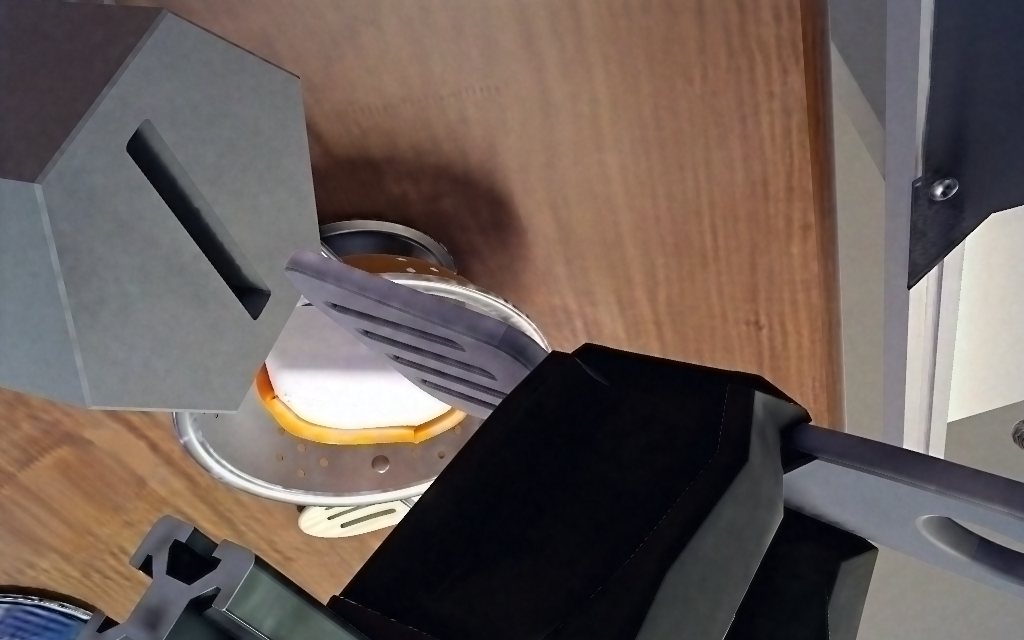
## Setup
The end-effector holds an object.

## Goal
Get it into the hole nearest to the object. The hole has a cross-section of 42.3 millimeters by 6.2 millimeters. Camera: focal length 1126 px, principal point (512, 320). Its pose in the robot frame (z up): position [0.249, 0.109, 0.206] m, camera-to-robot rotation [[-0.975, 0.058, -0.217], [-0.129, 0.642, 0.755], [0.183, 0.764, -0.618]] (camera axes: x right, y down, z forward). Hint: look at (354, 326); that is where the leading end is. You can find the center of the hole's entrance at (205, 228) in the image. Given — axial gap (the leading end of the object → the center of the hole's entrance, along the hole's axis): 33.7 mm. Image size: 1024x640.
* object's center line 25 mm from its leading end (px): (484, 369)
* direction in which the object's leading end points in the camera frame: [-0.72, -0.20, 0.66]
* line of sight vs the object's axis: 41°
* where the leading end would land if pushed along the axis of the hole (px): (162, 290)

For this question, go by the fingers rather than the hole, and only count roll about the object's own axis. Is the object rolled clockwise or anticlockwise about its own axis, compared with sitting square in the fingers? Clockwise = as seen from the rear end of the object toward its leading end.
anticlockwise

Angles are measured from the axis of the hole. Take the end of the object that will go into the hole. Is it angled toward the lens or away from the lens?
Away from the lens

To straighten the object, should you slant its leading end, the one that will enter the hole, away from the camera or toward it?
toward

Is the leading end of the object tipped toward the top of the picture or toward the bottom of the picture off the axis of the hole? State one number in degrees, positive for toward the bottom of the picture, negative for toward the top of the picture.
-4

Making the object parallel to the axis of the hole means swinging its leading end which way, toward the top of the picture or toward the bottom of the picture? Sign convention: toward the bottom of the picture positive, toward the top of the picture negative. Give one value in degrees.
4

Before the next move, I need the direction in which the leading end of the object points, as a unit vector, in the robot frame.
[0.55, 0.46, -0.70]

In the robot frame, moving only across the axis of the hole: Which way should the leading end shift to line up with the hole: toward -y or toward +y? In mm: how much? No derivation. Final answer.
1.9 mm -y

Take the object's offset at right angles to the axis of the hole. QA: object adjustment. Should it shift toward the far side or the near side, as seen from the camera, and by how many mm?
Far side, 7.2 mm

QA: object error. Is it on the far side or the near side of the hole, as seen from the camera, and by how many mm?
Near side, 7.2 mm

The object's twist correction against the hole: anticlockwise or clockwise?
The twist correction is clockwise.

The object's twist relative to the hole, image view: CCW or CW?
CCW

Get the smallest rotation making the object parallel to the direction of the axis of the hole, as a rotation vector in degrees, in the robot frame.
[-1, -14, -11]
